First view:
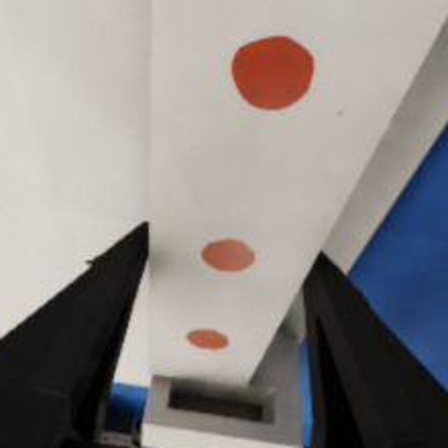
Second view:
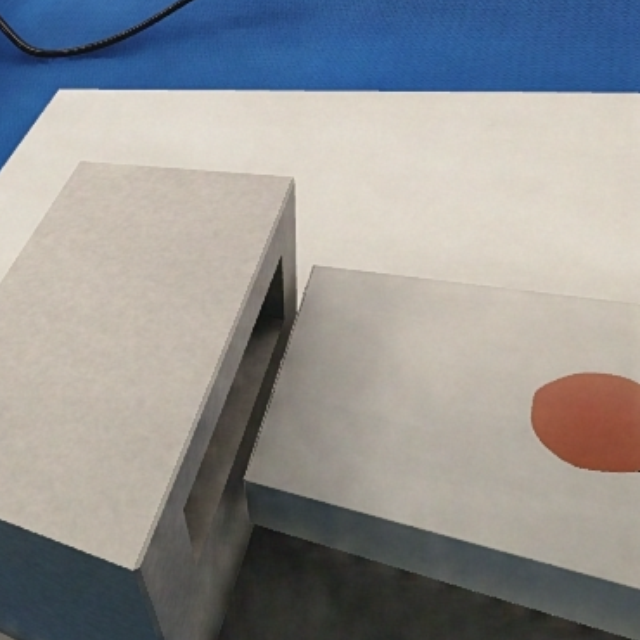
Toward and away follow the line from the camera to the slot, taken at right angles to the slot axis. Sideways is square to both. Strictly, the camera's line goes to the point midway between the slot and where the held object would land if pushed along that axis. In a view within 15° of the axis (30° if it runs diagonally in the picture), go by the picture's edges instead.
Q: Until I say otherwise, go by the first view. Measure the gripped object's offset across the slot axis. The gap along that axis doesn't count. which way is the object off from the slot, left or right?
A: left

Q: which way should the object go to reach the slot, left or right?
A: right

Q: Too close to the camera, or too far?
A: Too far.

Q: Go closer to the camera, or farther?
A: Closer.
